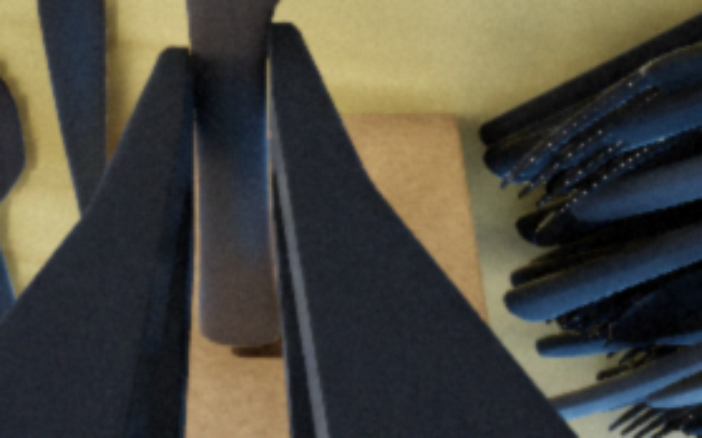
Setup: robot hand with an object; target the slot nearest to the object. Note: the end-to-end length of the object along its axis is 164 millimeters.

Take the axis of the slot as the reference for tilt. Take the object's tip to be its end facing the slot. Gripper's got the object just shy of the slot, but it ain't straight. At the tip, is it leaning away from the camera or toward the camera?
Toward

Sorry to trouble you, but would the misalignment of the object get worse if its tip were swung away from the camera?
No

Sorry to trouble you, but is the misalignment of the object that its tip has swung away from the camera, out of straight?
No

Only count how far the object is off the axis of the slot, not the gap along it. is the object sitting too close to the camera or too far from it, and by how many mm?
too close to the camera, 2.0 mm

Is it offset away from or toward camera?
Toward

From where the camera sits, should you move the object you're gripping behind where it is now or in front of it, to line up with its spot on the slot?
Behind

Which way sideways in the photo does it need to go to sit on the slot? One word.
right

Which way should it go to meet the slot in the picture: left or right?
Right

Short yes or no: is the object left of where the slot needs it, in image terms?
Yes
